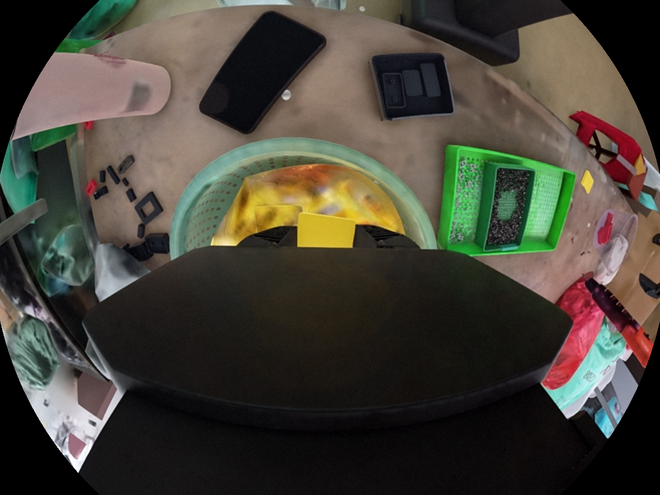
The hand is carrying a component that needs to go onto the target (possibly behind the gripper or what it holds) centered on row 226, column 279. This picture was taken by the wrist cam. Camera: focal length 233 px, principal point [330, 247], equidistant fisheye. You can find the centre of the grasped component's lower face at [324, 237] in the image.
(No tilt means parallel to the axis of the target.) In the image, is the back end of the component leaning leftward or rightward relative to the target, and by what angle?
Leftward, 4.1°

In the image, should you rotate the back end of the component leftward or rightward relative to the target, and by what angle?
Rightward, 4.1°

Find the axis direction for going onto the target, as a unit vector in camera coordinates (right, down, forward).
[0.00, -0.48, 0.88]

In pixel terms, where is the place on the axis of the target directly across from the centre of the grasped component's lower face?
[274, 236]

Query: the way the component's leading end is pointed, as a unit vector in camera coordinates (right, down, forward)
[0.00, -0.25, 0.97]

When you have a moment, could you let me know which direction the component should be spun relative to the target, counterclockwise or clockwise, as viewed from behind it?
Counterclockwise

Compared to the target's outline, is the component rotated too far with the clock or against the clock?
with

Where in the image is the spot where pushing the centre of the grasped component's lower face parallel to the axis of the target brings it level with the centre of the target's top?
[325, 226]

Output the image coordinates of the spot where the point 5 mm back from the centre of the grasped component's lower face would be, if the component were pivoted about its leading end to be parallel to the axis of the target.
[324, 240]

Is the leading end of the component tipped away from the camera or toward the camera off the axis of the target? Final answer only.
away

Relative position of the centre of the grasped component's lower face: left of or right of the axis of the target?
right

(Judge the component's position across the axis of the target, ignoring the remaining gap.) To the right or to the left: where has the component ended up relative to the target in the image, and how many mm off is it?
To the right, 36.0 mm
